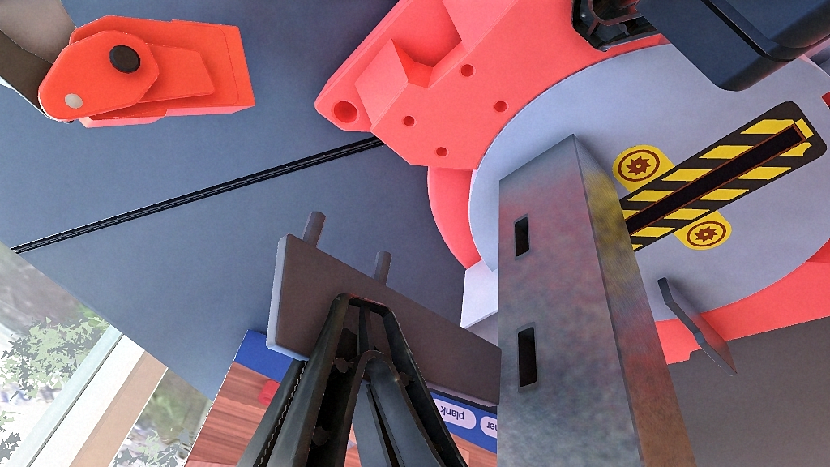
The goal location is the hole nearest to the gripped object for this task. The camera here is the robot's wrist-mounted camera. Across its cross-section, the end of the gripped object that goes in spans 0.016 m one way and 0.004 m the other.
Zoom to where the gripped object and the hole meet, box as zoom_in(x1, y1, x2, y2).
zoom_in(300, 137, 630, 467)
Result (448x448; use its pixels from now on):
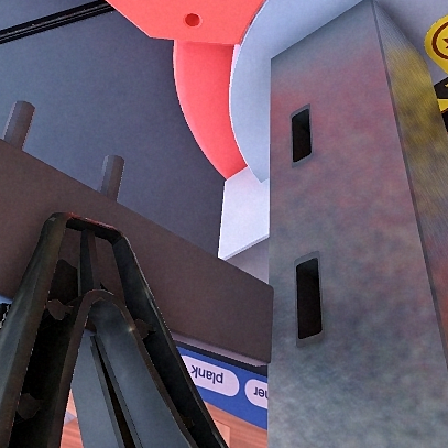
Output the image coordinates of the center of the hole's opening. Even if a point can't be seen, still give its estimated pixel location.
x=308, y=296
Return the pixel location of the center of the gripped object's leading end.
x=266, y=326
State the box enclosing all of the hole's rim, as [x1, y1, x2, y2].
[296, 256, 322, 340]
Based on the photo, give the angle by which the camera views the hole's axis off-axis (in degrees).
46°
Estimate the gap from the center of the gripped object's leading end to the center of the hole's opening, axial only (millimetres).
6.0 mm
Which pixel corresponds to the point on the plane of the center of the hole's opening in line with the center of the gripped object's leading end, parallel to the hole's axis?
x=285, y=340
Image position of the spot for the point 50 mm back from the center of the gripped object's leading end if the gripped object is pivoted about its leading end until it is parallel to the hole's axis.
x=71, y=184
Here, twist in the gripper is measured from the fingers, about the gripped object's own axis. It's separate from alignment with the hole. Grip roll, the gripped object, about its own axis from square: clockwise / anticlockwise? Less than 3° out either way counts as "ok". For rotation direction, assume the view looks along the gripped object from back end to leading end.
Clockwise
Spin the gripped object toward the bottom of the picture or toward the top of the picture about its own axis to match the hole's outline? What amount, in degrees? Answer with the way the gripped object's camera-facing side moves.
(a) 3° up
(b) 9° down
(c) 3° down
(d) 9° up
d
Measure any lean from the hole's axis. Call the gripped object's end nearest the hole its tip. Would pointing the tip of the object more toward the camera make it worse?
No
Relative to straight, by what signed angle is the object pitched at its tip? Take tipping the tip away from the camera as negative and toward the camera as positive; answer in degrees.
-4°
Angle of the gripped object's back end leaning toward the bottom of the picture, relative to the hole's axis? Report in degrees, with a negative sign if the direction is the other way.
7
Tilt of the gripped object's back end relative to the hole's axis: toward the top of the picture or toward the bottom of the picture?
Down
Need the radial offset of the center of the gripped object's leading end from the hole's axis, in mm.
9.8 mm
